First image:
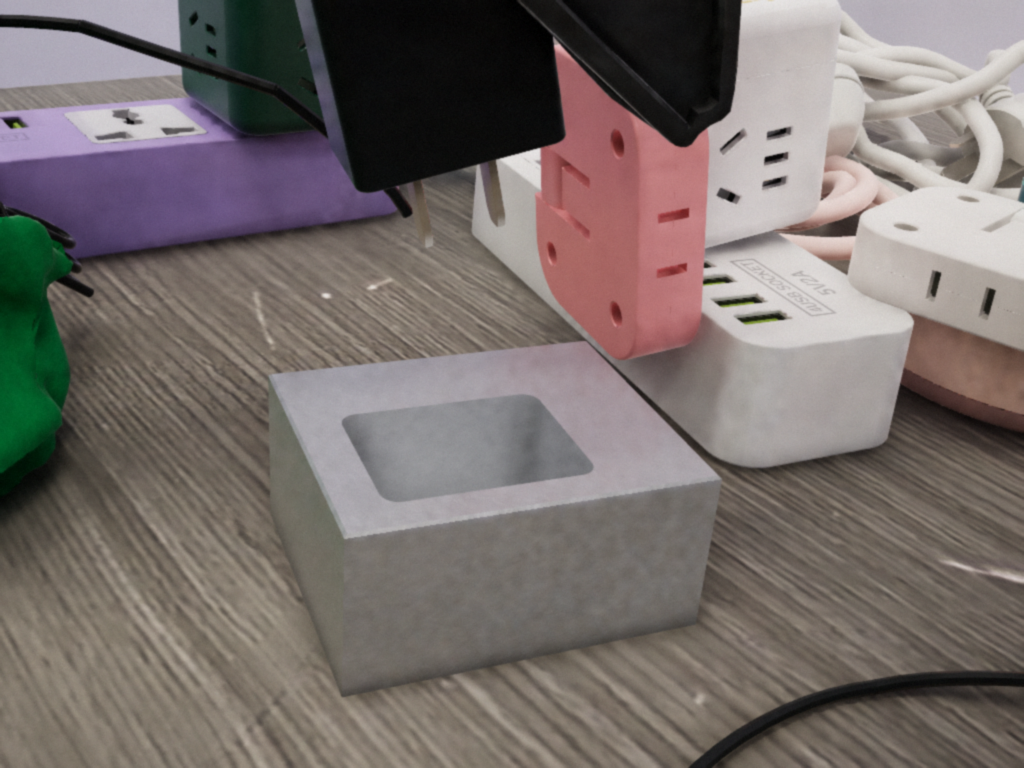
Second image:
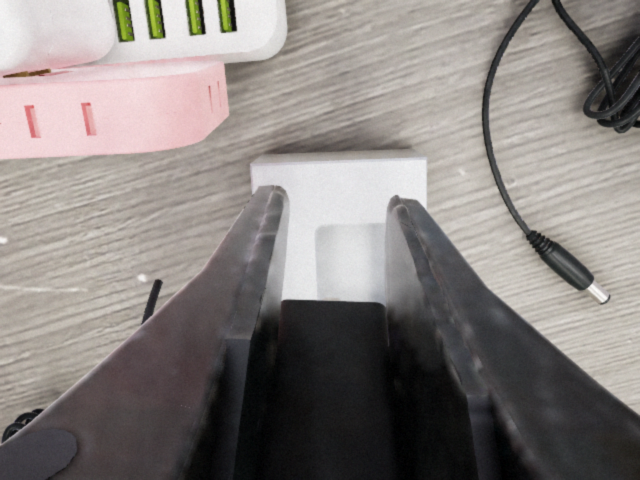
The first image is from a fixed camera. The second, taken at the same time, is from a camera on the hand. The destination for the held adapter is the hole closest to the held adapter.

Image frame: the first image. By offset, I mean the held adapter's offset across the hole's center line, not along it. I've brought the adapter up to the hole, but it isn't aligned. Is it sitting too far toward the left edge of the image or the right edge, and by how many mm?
The left edge, 2.8 mm
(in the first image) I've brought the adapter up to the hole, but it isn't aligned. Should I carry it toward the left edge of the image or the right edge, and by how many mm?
The right edge, 2.8 mm
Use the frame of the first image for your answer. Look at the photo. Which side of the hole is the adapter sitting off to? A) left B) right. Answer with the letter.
A
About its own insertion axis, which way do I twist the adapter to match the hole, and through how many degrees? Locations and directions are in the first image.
Counterclockwise, through 4 degrees.
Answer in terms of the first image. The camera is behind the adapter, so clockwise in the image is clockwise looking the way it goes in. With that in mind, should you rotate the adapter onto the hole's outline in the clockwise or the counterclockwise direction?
Rotate it in the counterclockwise direction.
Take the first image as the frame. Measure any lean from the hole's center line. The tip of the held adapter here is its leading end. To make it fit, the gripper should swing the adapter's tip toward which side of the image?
Left
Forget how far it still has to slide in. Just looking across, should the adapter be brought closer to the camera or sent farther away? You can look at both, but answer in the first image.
closer
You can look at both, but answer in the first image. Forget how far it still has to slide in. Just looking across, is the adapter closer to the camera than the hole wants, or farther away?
farther away
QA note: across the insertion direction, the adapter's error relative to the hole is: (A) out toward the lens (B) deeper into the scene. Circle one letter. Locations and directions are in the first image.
B
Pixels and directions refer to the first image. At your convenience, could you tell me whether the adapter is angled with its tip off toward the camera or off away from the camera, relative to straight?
Away
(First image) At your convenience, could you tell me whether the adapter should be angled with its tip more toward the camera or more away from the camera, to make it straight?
Toward
